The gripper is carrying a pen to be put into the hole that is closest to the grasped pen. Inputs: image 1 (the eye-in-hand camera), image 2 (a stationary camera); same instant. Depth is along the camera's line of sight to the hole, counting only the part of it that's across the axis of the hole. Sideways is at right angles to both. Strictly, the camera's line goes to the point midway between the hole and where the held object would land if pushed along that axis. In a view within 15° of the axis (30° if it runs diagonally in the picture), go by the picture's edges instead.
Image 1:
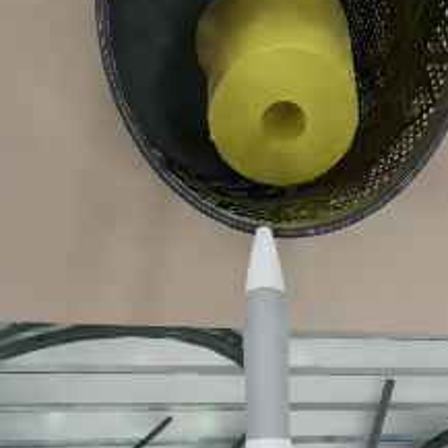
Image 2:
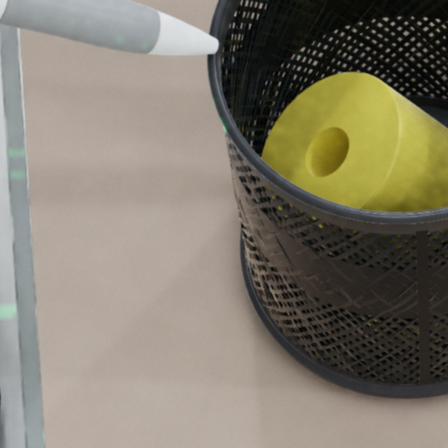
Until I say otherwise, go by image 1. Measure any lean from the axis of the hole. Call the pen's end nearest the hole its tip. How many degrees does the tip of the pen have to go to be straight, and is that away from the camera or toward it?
23°, away from the camera
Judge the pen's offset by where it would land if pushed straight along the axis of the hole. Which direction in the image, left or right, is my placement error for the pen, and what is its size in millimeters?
Left, 6 mm
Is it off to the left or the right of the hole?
left
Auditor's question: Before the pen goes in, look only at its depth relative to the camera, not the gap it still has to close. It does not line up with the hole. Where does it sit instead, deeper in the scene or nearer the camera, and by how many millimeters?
Nearer the camera, 3 mm
